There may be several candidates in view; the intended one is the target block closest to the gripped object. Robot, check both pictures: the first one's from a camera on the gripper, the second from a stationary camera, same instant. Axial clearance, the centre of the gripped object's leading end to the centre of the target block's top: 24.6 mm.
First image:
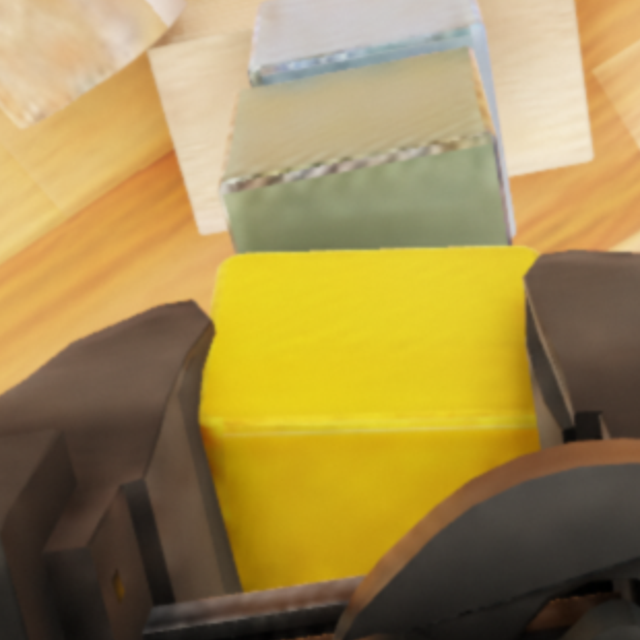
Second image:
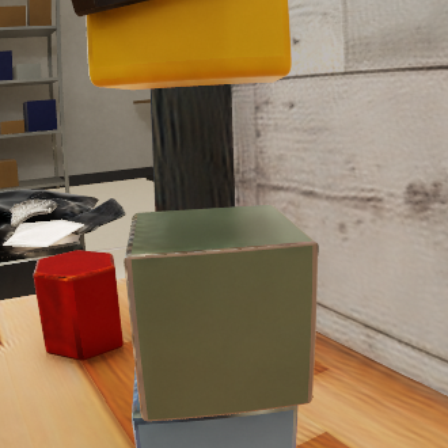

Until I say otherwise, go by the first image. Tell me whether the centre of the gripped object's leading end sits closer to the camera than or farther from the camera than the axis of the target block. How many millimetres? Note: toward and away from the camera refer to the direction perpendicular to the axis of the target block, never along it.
1.7 mm closer
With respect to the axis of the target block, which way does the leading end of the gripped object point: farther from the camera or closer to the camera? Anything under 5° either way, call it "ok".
ok
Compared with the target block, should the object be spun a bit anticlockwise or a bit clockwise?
anticlockwise
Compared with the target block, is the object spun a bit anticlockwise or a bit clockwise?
clockwise
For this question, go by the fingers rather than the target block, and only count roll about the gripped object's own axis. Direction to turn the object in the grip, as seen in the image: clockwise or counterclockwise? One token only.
counterclockwise
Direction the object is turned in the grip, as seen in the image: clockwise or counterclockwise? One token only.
clockwise
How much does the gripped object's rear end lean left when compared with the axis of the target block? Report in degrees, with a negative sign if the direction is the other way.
0.4
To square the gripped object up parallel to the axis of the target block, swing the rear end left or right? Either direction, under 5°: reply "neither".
neither
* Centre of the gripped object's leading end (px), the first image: (383, 386)
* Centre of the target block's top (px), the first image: (381, 282)
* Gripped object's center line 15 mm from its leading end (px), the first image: (387, 477)
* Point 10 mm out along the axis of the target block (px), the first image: (383, 326)
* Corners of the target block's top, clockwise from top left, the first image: (213, 184), (497, 130), (535, 372), (277, 418)
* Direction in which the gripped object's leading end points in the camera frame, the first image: [-0.03, -0.52, 0.86]
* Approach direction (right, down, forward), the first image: [-0.03, -0.52, 0.85]
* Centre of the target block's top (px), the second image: (212, 225)
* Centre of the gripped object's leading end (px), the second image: (196, 83)
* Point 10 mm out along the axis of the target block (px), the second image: (210, 168)
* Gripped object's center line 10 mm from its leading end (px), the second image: (193, 24)
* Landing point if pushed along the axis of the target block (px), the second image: (203, 226)
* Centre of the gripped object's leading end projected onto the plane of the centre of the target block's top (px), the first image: (377, 269)
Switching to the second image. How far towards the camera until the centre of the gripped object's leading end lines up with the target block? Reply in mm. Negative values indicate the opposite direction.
-0.3
